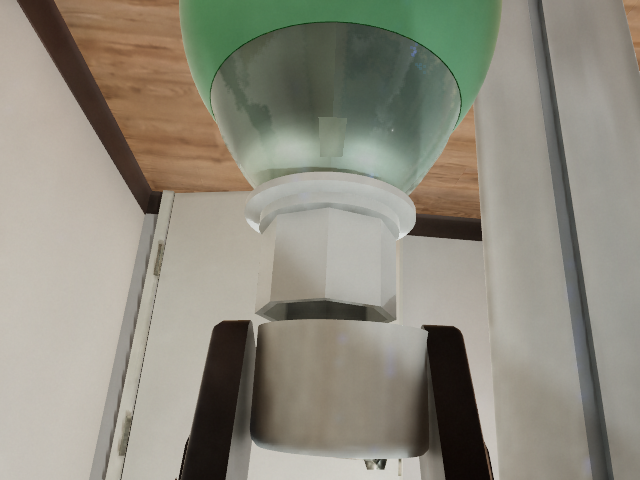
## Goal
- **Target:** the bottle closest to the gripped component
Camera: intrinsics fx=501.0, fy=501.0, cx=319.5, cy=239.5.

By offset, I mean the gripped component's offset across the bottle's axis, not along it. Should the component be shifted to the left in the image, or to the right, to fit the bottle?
It should be shifted to the left.
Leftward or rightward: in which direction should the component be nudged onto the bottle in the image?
Leftward
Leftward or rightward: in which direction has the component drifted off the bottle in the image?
Rightward
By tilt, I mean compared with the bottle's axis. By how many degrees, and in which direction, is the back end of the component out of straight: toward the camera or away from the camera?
5°, away from the camera
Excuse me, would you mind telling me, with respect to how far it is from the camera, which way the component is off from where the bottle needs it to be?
Too far from the camera
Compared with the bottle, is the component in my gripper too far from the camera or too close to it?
It's too far from the camera.
